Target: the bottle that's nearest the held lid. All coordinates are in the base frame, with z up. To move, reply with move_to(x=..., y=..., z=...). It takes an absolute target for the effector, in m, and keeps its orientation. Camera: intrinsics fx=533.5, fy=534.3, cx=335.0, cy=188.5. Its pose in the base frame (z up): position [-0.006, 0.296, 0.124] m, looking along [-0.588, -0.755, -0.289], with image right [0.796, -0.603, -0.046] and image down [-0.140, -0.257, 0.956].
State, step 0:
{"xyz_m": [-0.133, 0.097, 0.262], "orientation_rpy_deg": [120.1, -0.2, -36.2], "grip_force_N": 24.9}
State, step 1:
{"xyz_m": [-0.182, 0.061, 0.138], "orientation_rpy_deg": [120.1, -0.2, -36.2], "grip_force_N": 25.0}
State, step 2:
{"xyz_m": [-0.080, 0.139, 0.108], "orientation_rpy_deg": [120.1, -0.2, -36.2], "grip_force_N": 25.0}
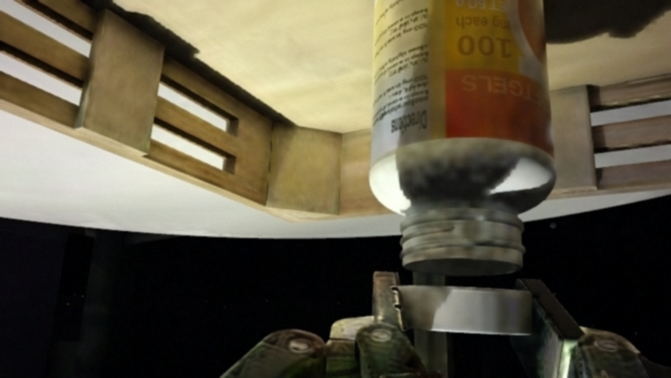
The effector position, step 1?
[-0.182, 0.061, 0.138]

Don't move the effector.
move_to(x=-0.080, y=0.139, z=0.108)
